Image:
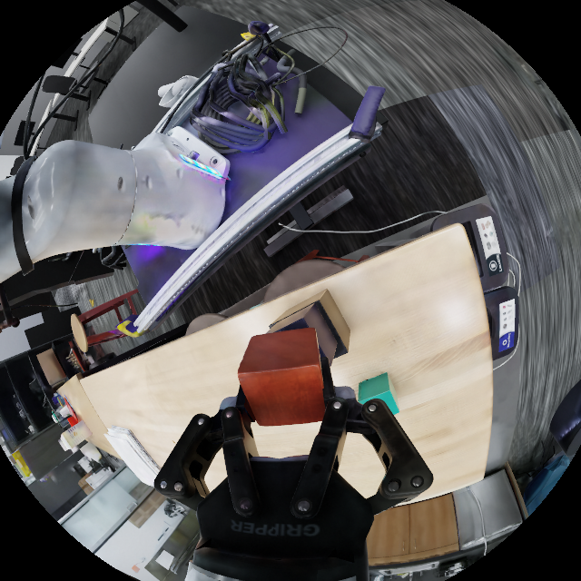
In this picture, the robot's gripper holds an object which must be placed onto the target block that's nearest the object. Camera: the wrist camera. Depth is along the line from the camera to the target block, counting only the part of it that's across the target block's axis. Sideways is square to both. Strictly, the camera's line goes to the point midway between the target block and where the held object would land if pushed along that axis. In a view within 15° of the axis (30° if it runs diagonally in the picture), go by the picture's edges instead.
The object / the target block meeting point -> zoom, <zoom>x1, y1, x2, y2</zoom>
<zoom>210, 280, 380, 450</zoom>
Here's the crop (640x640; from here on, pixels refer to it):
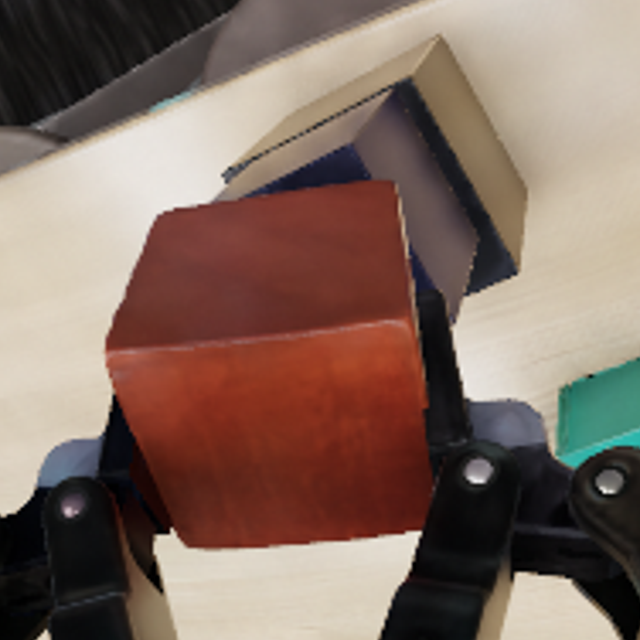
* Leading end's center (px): (297, 294)
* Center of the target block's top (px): (315, 278)
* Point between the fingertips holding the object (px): (292, 329)
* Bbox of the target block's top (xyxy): [180, 144, 457, 390]
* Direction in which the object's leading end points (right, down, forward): [0.04, -0.29, 0.95]
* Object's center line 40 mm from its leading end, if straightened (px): (229, 395)
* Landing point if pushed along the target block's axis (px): (316, 265)

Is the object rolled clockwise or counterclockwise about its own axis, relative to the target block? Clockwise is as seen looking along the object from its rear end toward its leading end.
Clockwise

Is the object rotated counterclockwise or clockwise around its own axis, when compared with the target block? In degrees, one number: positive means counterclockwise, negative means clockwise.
-21

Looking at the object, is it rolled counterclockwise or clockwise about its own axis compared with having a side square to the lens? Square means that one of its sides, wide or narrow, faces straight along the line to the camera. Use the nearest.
Counterclockwise

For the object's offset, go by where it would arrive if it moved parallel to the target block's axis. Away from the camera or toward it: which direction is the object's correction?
Away from the camera.

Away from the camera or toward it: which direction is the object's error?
Toward the camera.

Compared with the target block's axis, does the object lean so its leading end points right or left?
Left
